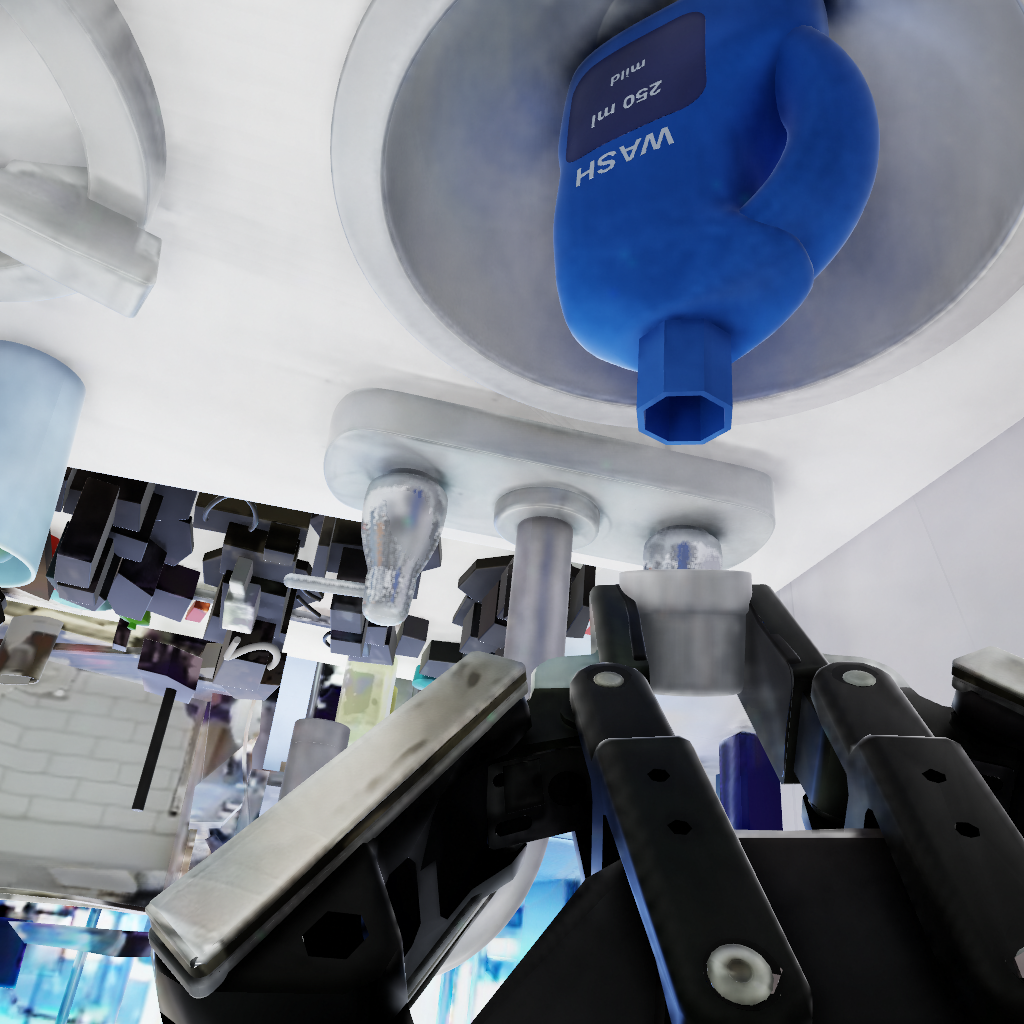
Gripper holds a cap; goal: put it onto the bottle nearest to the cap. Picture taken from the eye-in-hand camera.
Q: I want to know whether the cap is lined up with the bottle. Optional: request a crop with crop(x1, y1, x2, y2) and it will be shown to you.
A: crop(550, 260, 990, 700)
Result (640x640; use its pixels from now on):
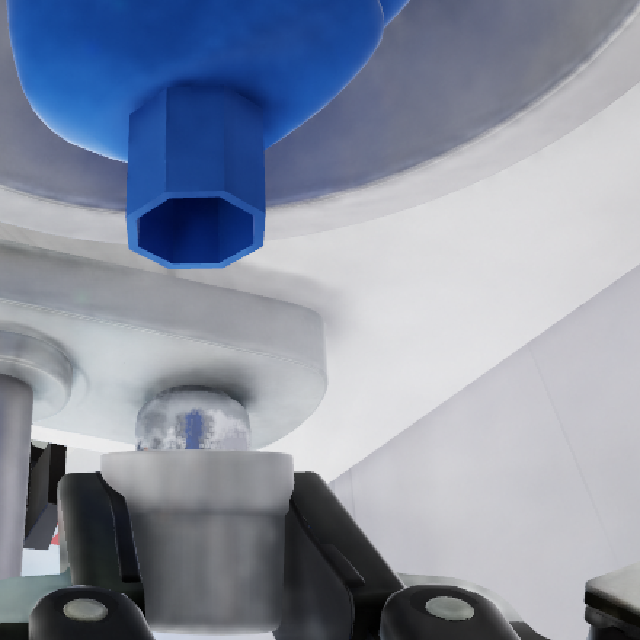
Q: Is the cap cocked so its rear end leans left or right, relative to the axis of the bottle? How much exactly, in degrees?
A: 0°
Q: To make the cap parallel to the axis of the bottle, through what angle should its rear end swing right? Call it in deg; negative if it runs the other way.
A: 0
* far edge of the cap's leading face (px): (195, 458)
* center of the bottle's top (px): (195, 232)
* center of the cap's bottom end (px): (195, 454)
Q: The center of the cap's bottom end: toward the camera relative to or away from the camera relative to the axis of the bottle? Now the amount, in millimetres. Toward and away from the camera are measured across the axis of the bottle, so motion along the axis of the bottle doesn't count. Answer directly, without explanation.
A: away, 9.3 mm
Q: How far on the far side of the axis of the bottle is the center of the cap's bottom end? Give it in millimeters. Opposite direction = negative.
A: 9.3
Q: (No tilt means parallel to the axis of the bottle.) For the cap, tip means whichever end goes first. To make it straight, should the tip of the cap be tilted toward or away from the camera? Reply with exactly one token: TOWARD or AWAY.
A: AWAY
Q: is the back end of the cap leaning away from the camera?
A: yes
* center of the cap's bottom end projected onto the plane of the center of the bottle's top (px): (194, 269)
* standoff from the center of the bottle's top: 29.8 mm
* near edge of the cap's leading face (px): (195, 449)
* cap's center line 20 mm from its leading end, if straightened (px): (196, 597)
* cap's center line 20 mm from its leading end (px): (197, 605)
